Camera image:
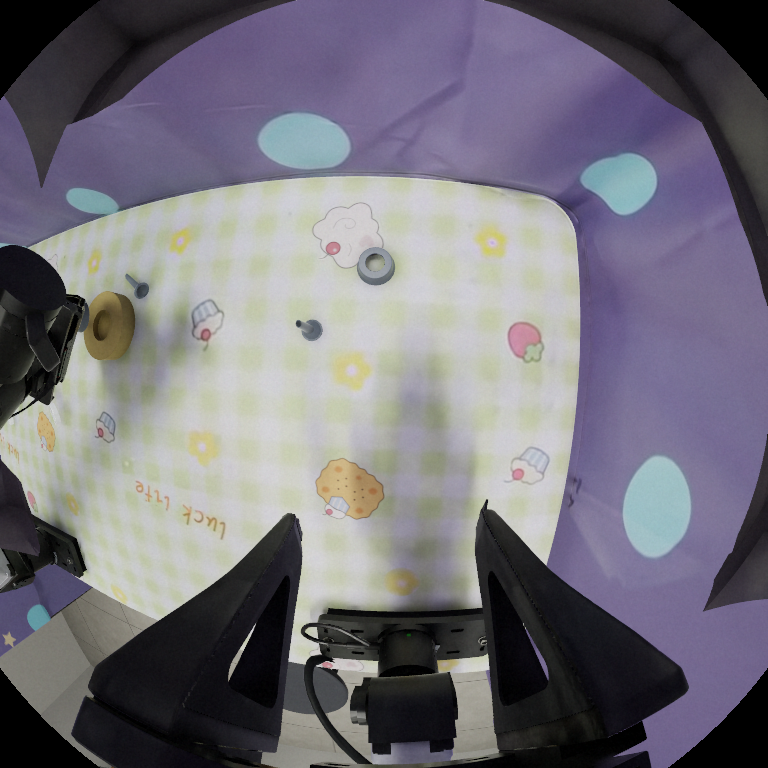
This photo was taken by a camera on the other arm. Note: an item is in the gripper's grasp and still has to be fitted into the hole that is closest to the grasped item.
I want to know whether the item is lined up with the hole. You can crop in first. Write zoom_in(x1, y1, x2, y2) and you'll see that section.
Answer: zoom_in(30, 270, 130, 370)
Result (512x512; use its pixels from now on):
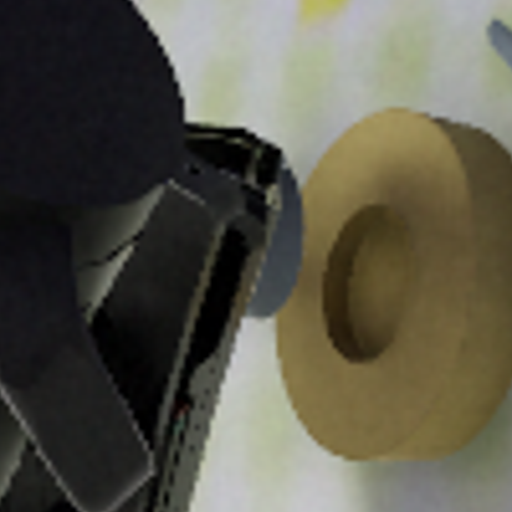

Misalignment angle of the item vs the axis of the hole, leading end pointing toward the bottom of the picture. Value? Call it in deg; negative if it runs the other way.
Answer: -7

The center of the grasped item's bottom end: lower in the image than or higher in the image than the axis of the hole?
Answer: Higher

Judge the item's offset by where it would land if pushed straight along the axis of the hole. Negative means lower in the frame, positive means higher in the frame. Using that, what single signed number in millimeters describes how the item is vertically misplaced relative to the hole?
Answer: +6.9 mm
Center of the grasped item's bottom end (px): (263, 237)
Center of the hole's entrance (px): (366, 282)
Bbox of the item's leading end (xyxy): [224, 154, 305, 320]
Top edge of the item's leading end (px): (271, 154)
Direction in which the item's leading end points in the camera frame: [0.06, -0.16, 0.99]
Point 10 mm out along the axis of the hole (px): (336, 278)
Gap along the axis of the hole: 36.2 mm
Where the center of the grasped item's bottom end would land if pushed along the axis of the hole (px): (374, 254)
